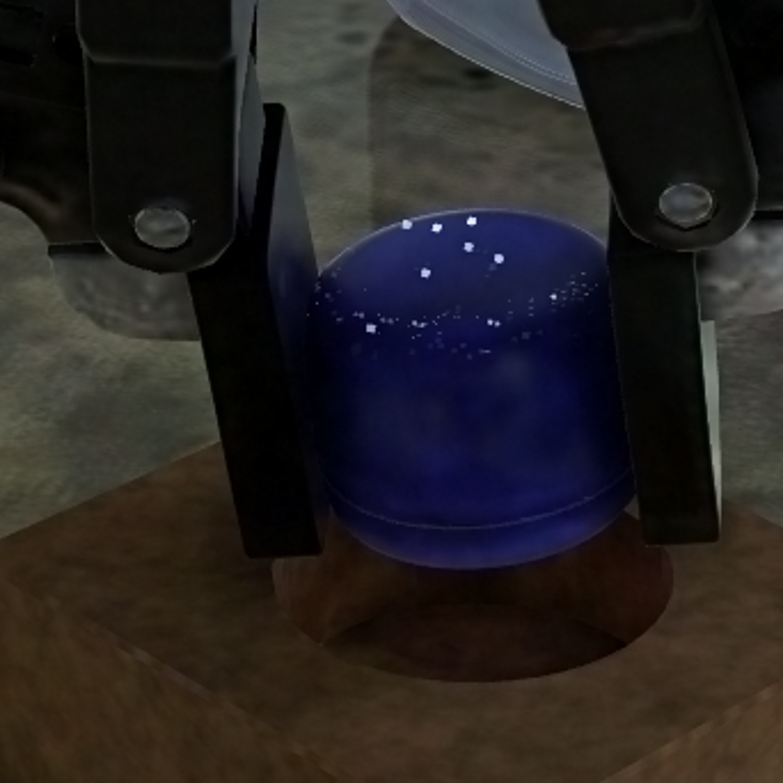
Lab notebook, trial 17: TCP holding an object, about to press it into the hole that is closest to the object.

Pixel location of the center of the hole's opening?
(473, 573)

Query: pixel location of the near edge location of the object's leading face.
(487, 574)

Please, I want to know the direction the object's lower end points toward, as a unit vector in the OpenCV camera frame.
[0.06, 0.85, 0.52]

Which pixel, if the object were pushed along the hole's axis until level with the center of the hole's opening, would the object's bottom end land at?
(487, 536)

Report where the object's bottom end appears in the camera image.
(487, 491)

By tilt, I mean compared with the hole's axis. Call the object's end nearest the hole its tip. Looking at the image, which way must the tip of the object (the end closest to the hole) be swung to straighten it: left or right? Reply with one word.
left

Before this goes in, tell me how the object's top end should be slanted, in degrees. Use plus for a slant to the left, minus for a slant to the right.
-5°

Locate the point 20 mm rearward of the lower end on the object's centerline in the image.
(468, 299)

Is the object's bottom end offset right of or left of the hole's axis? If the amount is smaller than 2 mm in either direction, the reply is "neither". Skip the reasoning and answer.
neither

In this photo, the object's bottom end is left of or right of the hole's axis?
Right

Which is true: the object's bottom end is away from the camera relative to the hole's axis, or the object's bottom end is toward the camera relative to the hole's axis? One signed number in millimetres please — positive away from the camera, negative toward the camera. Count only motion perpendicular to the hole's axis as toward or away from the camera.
+7
